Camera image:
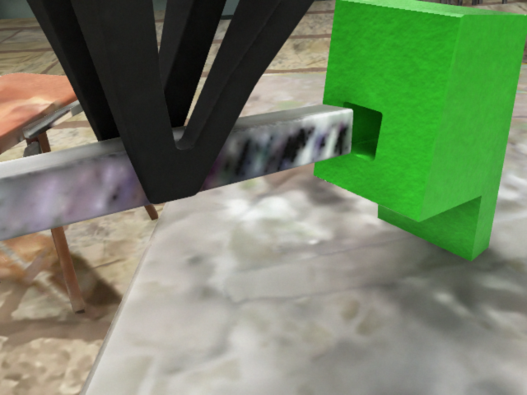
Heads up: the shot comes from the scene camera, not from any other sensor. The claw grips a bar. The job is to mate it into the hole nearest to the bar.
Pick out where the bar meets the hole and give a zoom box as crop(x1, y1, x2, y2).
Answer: crop(220, 30, 420, 230)
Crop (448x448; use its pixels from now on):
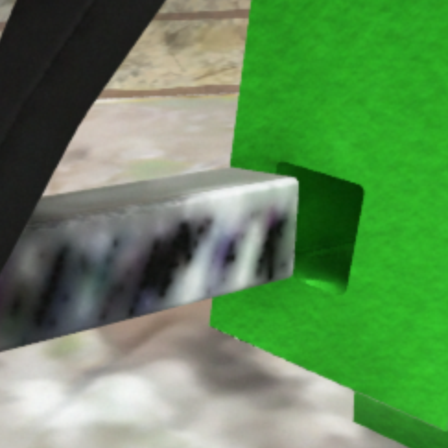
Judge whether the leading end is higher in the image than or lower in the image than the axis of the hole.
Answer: higher
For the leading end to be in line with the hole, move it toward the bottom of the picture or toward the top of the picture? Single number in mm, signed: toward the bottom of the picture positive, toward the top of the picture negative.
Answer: 3
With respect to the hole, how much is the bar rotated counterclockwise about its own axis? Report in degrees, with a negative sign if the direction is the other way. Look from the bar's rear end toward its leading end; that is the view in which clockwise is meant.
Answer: 7
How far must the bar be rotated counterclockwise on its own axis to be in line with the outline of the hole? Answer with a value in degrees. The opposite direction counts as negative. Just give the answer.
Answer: -7
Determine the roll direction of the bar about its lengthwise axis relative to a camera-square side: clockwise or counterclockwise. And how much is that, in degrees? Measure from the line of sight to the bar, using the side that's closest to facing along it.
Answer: 18° clockwise
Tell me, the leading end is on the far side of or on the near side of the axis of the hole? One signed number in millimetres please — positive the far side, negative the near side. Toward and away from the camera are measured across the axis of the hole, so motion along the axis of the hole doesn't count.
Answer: 5
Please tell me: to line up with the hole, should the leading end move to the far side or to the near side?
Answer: near side
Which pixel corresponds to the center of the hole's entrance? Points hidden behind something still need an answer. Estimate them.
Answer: (311, 228)
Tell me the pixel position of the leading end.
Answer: (262, 220)
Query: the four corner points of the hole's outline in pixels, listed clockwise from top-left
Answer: (277, 159), (365, 186), (345, 298), (261, 266)
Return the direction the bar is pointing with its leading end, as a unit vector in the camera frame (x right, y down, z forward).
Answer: [0.74, -0.22, 0.63]
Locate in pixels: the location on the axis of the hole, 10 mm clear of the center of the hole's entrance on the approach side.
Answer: (268, 237)
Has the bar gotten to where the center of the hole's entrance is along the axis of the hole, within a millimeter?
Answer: no
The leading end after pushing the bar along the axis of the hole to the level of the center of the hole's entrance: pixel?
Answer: (282, 216)
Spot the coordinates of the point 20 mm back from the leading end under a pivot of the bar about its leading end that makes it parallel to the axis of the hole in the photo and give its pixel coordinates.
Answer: (170, 238)
